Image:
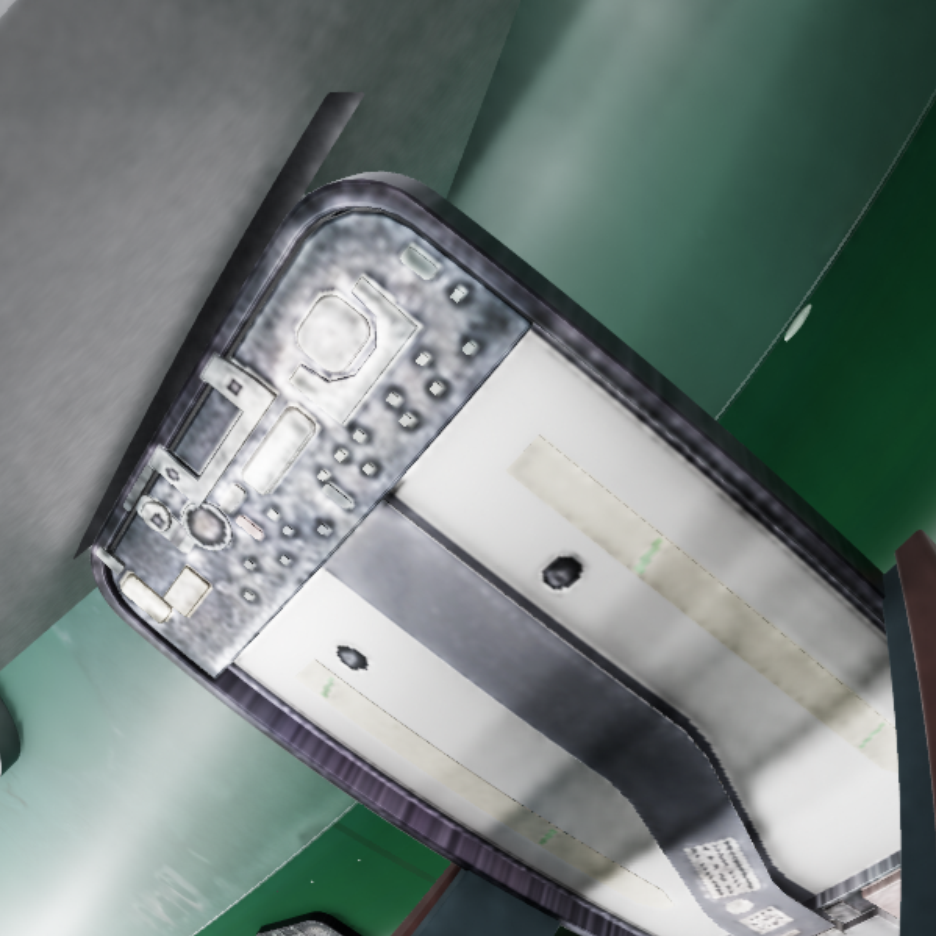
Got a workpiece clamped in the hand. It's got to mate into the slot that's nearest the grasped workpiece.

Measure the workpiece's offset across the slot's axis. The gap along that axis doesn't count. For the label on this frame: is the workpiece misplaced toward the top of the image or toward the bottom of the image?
Bottom
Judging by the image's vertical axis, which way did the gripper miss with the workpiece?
Down
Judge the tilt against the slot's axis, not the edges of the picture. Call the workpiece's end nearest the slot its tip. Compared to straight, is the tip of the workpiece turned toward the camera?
Yes
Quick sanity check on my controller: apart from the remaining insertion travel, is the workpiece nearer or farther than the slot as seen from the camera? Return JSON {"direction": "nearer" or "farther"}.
{"direction": "nearer"}
